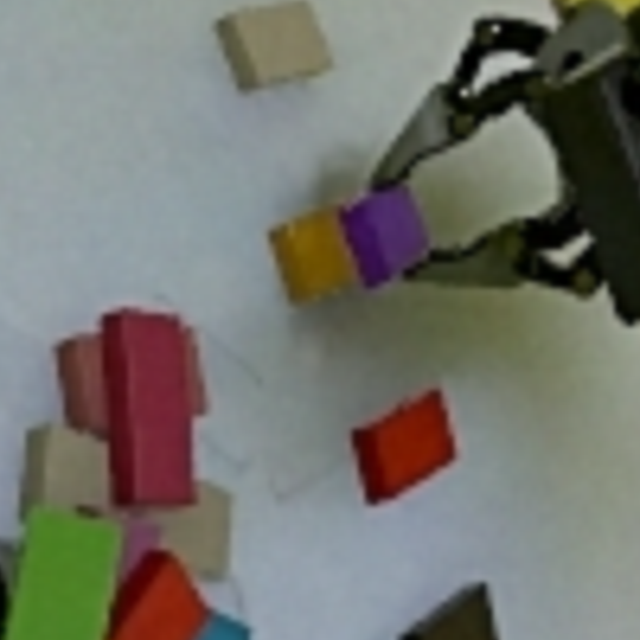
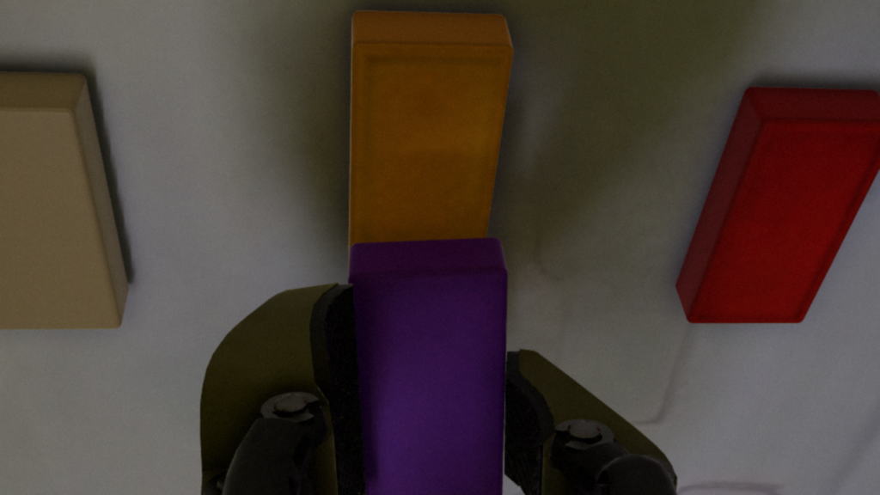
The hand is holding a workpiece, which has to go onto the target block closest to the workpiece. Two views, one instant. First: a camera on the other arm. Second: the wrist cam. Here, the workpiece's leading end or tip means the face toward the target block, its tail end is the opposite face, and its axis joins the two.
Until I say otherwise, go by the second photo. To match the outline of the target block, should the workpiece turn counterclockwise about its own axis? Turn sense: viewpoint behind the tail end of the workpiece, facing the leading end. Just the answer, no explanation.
No
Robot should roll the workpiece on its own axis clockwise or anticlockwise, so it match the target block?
clockwise
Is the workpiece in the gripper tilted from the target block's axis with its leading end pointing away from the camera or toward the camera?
Away
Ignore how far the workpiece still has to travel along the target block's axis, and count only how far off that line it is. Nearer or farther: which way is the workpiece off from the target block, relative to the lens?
Farther
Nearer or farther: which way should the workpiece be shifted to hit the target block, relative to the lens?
Nearer
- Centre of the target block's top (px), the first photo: (357, 237)
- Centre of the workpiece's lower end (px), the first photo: (372, 236)
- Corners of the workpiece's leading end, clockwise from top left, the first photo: (334, 213), (378, 185), (407, 258), (365, 292)
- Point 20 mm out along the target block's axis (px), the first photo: (394, 221)
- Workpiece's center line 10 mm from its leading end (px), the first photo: (393, 227)
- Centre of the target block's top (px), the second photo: (419, 231)
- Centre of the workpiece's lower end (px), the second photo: (428, 361)
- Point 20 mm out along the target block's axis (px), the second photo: (425, 301)
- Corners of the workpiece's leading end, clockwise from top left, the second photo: (348, 241), (501, 234), (496, 463), (365, 470)
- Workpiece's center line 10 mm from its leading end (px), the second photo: (430, 392)
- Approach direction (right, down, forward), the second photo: [-0.08, -0.69, 0.72]
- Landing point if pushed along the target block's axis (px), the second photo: (422, 294)
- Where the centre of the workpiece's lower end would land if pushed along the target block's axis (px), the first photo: (336, 251)
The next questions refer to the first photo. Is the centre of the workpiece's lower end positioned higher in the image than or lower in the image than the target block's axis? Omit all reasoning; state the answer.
Lower
